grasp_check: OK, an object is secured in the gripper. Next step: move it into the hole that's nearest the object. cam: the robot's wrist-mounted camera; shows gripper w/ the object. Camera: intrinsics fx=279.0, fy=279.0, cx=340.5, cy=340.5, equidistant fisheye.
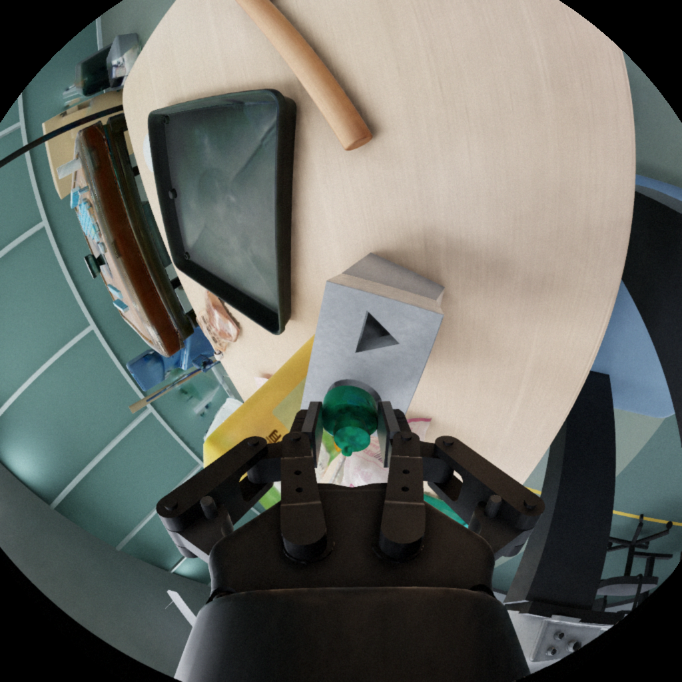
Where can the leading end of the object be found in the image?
(349, 405)
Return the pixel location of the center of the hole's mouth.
(354, 401)
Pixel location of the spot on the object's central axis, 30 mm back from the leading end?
(351, 433)
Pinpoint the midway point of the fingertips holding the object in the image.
(350, 420)
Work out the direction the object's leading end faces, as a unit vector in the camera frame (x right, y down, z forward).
[-0.01, -0.31, 0.95]
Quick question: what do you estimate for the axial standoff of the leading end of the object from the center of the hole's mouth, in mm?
14 mm
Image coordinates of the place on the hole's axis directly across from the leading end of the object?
(350, 412)
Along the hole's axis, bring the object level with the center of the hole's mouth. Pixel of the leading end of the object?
(353, 394)
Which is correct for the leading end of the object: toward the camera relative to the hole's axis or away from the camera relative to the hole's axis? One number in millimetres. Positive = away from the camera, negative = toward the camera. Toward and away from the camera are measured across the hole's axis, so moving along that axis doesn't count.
-5
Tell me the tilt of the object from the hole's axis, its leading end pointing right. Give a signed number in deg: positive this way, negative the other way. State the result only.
-12
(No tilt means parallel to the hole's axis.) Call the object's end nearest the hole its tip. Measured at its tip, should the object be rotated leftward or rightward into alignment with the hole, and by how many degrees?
Rightward, 12°
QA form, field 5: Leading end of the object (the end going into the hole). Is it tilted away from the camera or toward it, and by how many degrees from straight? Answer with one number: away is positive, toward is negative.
5°
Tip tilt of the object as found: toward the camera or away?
As found, the tip is tilted 5° away from the camera.
